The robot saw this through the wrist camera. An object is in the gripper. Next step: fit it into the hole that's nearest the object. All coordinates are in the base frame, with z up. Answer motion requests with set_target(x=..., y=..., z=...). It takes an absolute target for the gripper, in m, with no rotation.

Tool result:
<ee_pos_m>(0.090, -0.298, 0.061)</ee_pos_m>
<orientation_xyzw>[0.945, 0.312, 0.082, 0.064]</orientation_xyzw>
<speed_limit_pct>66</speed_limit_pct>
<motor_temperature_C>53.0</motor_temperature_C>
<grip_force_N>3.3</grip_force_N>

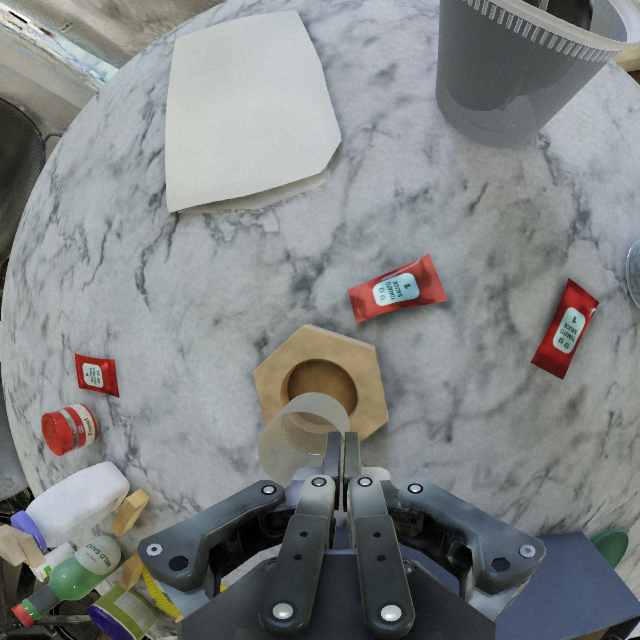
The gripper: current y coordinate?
-0.298
